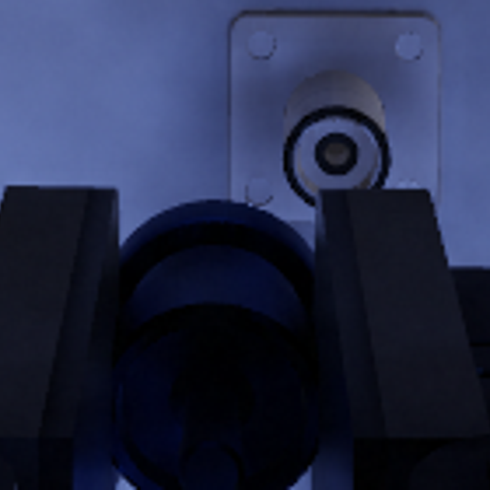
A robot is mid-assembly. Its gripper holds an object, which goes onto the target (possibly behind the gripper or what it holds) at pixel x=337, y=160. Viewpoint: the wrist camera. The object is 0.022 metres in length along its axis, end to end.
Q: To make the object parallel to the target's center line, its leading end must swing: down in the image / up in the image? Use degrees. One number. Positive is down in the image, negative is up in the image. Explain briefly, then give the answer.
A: Leading end at [215, 303]
20 mm back along its center line: [210, 452]
If it were straight, that would be at [204, 402]
The difference has a component of 50.5 px down in the image
At about 17.24 px/mm, that's 50.5 / 17.24 = 2.9 mm
Its tail end leans asin(2.9 / 20) = 8° that way, so its leading end points up in the image
Final answer: 8
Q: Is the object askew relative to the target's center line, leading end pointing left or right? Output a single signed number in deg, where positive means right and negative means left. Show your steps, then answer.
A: Leading end at [215, 303]
20 mm back along its center line: [210, 452]
If it were straight, that would be at [204, 402]
The difference has a component of 6.0 px right
At about 17.55 px/mm, that's 6.0 / 17.55 = 0.3 mm
Its tail end leans asin(0.3 / 20) = 1° that way, so its leading end points left
Final answer: -1
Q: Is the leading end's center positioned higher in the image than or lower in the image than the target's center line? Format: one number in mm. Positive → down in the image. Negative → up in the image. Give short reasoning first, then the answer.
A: Leading end at [215, 303], target at [337, 160]
Gap along the axis ≈ 33.6 mm
Pushed straight on, it lands at [230, 180]
Its miss has a component of 20.4 px down in the image
Scale that way ≈ 12.68 px/mm
Offset = 20.4 / 12.68 = 1.6 mm
Final answer: 1.6
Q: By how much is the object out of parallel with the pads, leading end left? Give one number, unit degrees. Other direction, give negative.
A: -1
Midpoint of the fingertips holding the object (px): [214, 386]
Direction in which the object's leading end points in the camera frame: [0.00, -0.21, 0.98]
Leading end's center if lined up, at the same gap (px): [344, 279]
